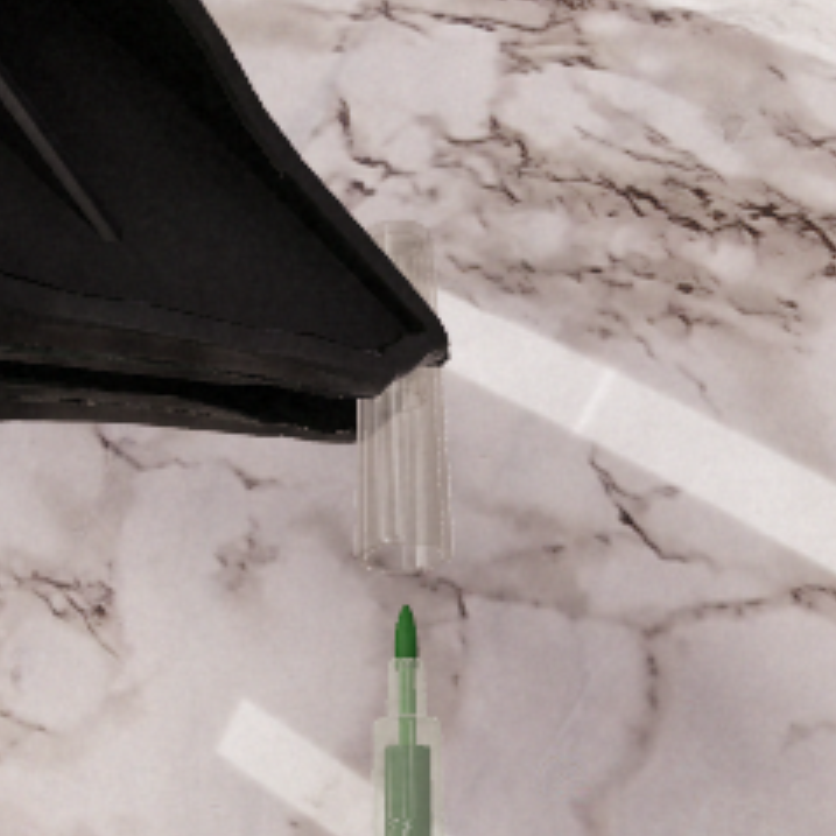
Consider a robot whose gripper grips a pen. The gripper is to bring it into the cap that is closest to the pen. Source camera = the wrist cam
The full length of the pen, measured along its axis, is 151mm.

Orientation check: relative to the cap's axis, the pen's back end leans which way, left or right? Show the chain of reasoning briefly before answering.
Leading end at [405, 604]
20 mm back along its center line: [407, 784]
If it were straight, that would be at [412, 781]
The difference has a component of 4.9 px left
At about 9.19 px/mm, that's 4.9 / 9.19 = 0.5 mm
Its back end leans asin(0.5 / 20) = 1° that way, so its leading end points right
Answer: Left
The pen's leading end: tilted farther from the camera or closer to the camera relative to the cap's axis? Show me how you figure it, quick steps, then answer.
If it were straight, the pen would be seen about 73° from end-on
It's seen about 79° from end-on
Its back end leans 79 - 73 = 6° farther from the camera, so its leading end points closer to the camera
Answer: Closer
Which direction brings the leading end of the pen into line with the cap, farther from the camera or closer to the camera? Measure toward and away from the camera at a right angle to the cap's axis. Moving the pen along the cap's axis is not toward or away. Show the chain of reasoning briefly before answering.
Leading end at [405, 604], cap at [405, 557]
Gap along the axis ≈ 3.6 mm
Pushed straight in, it lands at [404, 573]
Its miss has a component of 16.1 px farther from the camera
Scale that way ≈ 2.86 px/mm
Offset = 16.1 / 2.86 = 5.6 mm
Answer: Closer
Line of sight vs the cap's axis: 71°
